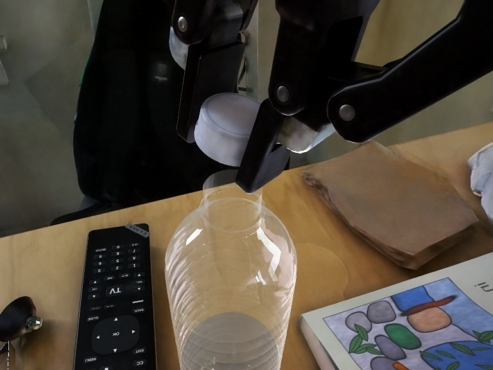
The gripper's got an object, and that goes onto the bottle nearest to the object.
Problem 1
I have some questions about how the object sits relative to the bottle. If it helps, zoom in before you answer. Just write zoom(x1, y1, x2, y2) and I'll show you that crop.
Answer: zoom(160, 90, 340, 270)
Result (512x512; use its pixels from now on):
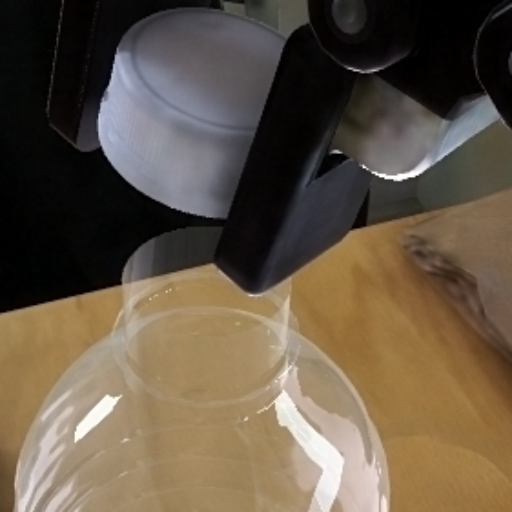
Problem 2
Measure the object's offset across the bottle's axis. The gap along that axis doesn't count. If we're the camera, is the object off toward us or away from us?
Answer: away from us
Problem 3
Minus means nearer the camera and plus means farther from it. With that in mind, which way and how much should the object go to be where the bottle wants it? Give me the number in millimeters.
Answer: -3.5 mm
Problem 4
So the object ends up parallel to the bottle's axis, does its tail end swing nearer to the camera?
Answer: No
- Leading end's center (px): (205, 142)
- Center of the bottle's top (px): (206, 329)
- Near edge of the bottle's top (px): (206, 400)
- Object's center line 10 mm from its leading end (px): (223, 81)
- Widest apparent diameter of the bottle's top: 190 px
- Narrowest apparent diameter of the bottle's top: 130 px
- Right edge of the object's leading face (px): (310, 161)
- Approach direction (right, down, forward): [-0.03, 0.76, 0.65]
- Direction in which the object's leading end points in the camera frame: [-0.24, 0.68, 0.70]
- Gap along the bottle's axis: 30.0 mm
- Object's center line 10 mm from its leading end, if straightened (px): (206, 75)
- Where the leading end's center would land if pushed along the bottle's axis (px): (204, 313)
